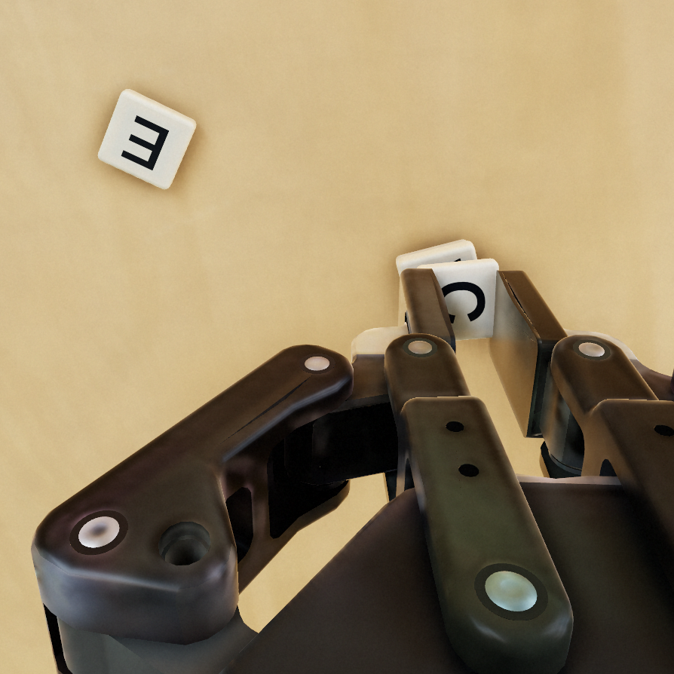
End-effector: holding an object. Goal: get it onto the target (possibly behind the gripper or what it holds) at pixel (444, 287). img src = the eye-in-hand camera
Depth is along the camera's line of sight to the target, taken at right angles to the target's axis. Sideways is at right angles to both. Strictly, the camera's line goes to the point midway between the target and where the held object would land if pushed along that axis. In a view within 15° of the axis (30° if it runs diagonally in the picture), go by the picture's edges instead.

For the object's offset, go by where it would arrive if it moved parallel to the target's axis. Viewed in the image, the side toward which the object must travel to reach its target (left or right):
Left
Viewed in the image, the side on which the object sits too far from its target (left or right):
Right
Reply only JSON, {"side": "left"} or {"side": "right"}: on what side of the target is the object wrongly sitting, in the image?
{"side": "right"}
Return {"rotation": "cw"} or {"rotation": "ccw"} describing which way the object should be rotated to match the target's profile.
{"rotation": "ccw"}
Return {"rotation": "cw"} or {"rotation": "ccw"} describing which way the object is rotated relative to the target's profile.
{"rotation": "cw"}
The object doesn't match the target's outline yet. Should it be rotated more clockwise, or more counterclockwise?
It should be rotated more counterclockwise.
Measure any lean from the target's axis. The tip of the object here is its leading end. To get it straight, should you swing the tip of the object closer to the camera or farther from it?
closer
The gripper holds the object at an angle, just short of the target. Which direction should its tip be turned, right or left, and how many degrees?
Right, 3 degrees
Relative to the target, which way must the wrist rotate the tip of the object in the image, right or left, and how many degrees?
Right, 3 degrees
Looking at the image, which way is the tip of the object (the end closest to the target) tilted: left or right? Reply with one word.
left
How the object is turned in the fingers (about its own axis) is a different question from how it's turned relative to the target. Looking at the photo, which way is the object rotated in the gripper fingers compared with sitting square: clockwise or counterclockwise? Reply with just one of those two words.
counterclockwise
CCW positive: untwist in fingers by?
-6°
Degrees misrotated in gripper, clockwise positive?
-6°
